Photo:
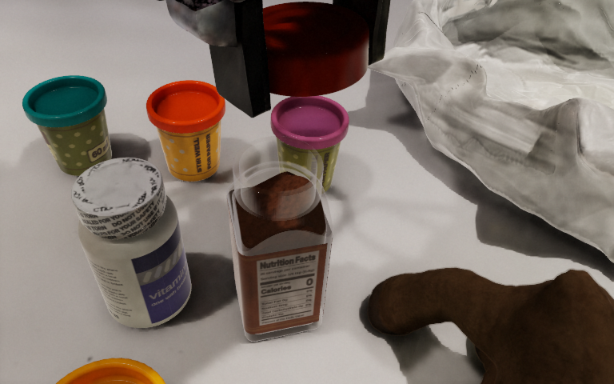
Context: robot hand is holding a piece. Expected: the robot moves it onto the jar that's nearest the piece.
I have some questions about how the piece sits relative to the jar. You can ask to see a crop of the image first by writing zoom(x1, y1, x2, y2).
zoom(150, 0, 440, 290)
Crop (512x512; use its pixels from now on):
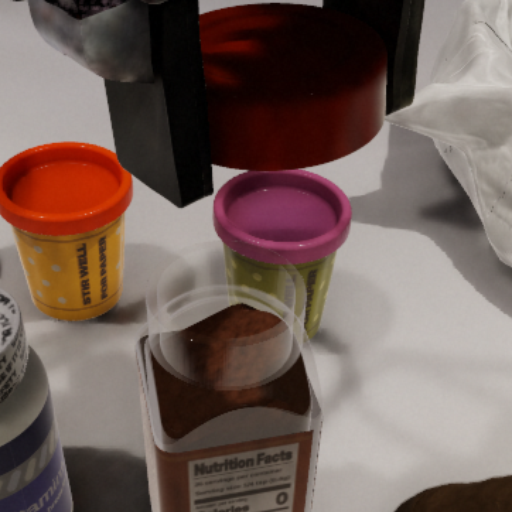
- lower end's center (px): [271, 113]
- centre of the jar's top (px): [226, 289]
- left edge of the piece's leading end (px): [158, 116]
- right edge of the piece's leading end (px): [385, 110]
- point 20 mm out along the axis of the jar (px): [227, 220]
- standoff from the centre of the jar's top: 48.4 mm
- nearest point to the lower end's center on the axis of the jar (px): [228, 103]
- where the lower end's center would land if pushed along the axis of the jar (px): [262, 299]
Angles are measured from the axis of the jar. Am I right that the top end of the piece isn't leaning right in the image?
Yes
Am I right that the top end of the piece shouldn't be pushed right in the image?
No
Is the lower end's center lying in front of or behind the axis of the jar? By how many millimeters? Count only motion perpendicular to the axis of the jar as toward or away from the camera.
in front, 3.2 mm
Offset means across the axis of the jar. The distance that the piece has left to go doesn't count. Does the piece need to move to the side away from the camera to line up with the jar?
Yes
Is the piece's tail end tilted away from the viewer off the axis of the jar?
yes
